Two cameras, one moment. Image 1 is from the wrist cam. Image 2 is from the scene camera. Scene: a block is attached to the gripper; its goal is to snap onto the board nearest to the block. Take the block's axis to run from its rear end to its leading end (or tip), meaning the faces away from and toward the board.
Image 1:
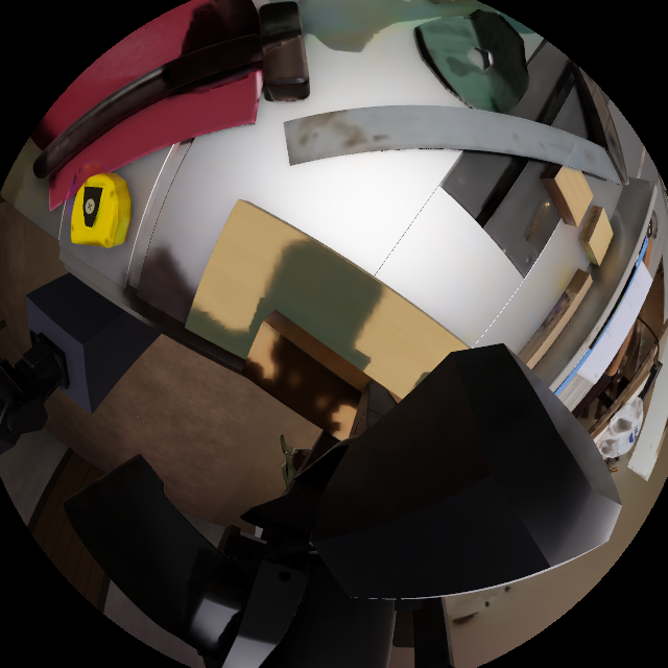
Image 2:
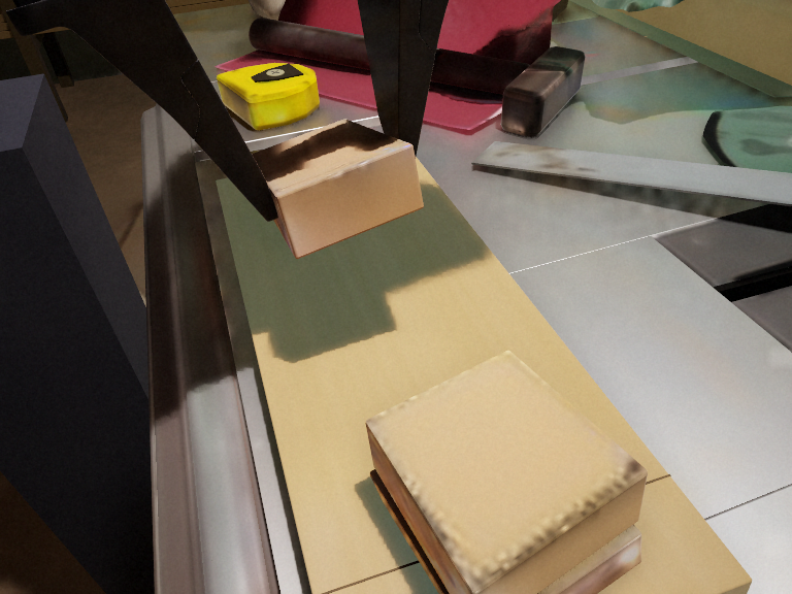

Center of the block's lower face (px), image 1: (325, 378)
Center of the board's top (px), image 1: (360, 351)
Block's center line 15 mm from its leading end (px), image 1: (317, 393)
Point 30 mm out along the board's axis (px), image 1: (367, 376)
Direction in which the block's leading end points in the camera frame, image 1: [0.28, -0.42, 0.86]
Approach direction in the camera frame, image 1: [-0.07, -0.47, 0.88]
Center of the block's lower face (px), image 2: (331, 201)
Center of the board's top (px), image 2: (389, 307)
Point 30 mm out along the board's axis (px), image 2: (384, 240)
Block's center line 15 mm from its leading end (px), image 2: (316, 161)
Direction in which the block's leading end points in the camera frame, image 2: [0.30, 0.86, 0.42]
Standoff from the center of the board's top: 33.7 mm
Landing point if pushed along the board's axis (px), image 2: (342, 276)
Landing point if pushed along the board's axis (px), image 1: (323, 348)
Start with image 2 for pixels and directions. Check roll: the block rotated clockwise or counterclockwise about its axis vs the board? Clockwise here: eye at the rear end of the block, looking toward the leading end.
Counterclockwise
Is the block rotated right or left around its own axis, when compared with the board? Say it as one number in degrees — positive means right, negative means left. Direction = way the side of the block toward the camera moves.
2
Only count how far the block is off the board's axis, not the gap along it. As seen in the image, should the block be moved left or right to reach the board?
Right
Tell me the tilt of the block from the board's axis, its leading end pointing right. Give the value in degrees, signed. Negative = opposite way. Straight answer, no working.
13
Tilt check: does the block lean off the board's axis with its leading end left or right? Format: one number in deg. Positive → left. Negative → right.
-13
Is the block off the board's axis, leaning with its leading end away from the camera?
No
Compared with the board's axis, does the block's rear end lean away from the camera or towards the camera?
Away
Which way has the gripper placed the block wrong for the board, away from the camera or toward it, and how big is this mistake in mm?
Away from the camera, 21.0 mm.
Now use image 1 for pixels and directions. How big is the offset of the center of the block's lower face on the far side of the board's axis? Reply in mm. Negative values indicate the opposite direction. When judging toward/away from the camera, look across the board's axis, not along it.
-7.9
